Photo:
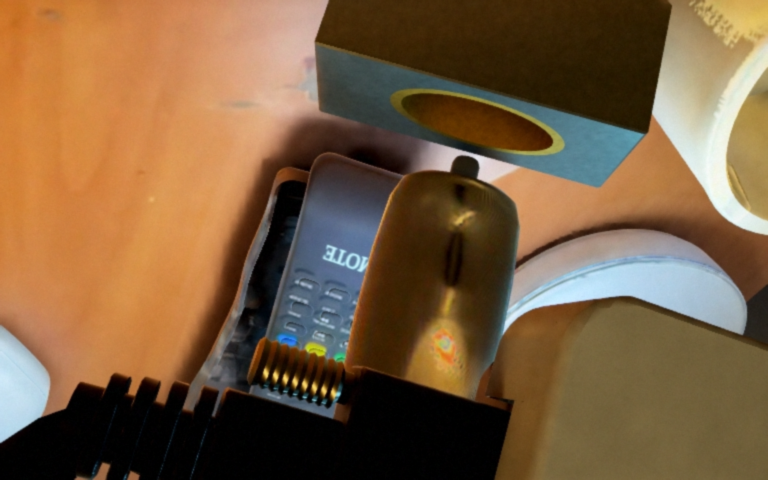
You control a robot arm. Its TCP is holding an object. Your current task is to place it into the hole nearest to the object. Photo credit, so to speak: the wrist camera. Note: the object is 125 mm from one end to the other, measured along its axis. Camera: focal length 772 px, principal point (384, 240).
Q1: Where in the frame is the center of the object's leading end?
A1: (466, 161)
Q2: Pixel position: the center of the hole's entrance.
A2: (476, 123)
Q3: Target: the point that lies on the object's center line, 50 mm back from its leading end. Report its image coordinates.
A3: (425, 339)
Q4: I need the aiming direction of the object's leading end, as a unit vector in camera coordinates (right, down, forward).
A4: [0.24, -0.92, 0.31]
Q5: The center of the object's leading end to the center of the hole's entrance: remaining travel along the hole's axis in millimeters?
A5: 2 mm
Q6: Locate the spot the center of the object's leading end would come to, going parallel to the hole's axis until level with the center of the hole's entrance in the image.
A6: (468, 155)
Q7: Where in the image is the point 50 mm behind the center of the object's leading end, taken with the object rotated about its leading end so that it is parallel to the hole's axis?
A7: (419, 338)
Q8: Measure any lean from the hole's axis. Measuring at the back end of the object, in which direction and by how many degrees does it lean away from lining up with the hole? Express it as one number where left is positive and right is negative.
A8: -2°
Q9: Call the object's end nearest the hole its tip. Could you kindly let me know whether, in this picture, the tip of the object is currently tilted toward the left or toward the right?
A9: The tip is tilted toward the left.
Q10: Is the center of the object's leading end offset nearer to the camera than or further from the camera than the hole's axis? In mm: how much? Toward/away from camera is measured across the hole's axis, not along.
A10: Further, 19 mm
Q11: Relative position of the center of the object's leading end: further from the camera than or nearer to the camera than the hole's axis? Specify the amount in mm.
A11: Further, 19 mm
